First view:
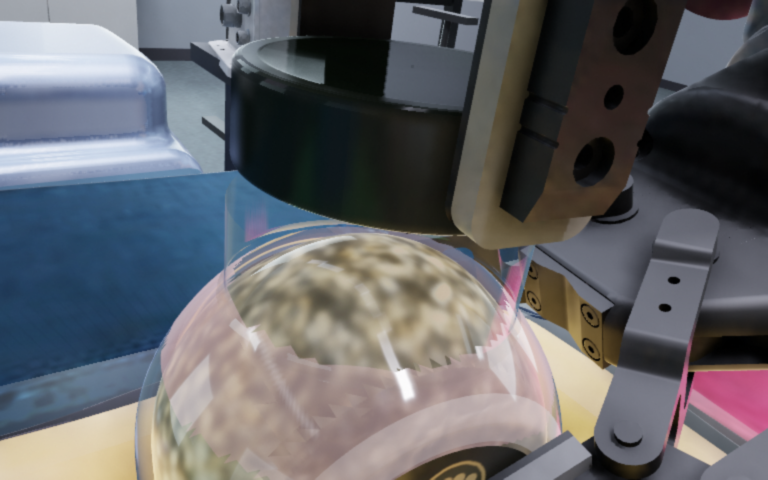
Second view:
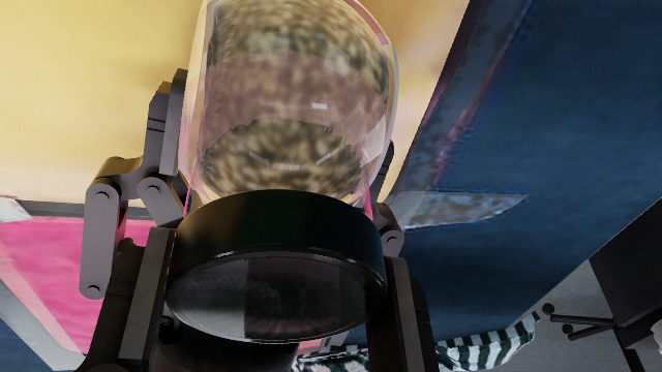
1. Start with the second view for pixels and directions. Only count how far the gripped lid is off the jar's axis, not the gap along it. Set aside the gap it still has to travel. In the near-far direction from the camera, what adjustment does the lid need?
Move it nearer the camera.

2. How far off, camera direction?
3.3 mm too far from the camera.

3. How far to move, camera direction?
3.3 mm toward the camera.
